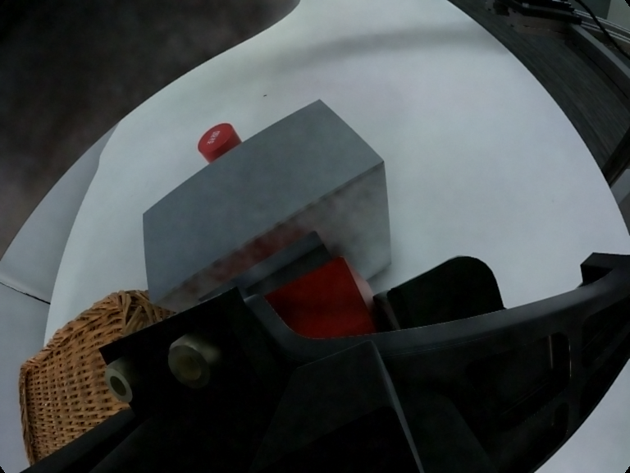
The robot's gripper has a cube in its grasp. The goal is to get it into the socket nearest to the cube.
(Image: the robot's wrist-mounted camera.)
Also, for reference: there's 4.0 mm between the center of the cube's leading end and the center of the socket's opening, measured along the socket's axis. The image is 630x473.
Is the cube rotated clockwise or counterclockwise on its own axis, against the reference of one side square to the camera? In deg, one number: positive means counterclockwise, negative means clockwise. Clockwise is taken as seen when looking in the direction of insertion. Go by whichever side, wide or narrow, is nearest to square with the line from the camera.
18
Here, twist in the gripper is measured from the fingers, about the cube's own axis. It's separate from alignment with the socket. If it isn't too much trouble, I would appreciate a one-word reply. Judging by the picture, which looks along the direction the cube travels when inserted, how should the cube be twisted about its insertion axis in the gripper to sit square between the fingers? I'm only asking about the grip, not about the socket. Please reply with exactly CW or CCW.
CW
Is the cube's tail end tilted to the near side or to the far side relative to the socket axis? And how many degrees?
far side, 2°
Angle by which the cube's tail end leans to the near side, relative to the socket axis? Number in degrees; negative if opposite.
-2
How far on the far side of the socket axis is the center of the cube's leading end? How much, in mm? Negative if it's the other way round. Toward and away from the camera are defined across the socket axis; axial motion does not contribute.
13.9
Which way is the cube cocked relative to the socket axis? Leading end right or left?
right
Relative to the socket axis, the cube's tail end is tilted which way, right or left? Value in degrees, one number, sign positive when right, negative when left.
-5
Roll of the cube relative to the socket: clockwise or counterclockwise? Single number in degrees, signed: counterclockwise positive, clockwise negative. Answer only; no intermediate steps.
7
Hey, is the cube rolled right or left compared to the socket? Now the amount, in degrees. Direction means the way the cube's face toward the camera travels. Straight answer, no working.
left, 7°
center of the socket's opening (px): [279, 286]
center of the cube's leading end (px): [310, 295]
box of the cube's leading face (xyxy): [236, 254, 367, 320]
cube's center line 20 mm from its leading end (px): [325, 334]
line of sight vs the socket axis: 66°
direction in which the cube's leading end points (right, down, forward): [-0.35, -0.80, 0.49]
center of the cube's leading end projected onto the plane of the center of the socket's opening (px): [306, 287]
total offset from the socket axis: 17.5 mm
